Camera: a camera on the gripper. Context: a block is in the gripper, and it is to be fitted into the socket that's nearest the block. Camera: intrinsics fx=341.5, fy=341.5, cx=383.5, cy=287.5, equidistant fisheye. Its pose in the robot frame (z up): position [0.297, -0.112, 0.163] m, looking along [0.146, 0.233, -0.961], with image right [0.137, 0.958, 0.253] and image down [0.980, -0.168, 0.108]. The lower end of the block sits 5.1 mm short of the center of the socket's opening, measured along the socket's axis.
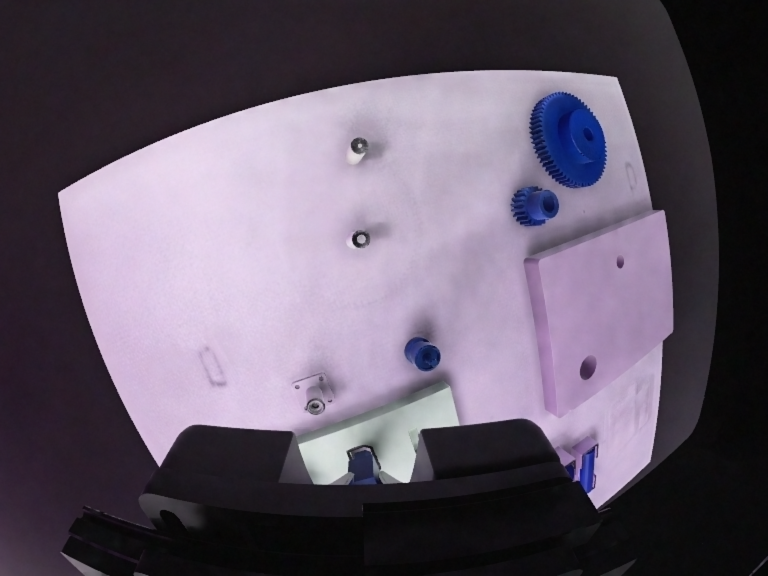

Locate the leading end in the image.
(367, 463)
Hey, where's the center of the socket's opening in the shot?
(364, 462)
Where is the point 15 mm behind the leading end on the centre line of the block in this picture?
(367, 481)
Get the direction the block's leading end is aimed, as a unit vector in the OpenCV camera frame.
[-0.06, -0.13, 0.99]
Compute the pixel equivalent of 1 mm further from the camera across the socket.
1.5
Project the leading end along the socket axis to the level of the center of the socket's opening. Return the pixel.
(365, 457)
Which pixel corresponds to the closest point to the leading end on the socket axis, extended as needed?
(366, 467)
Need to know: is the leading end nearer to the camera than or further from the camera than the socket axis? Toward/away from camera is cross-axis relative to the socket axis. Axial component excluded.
nearer
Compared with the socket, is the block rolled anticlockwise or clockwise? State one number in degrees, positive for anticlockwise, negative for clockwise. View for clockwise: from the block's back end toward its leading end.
1.3
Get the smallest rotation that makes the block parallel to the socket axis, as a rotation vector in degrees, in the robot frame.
[-11, 1, 0]
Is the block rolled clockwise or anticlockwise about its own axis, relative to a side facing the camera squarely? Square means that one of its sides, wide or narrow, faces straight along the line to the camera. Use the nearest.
anticlockwise
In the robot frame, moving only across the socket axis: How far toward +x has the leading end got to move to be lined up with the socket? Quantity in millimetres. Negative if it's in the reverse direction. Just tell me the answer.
3.1
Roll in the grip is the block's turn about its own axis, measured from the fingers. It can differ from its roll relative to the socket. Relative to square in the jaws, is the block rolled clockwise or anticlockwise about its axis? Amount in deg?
anticlockwise, 17.3 degrees
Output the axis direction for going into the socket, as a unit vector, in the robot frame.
[0.00, 0.00, -1.00]
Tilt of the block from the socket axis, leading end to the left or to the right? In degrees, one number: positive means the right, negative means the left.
11.2
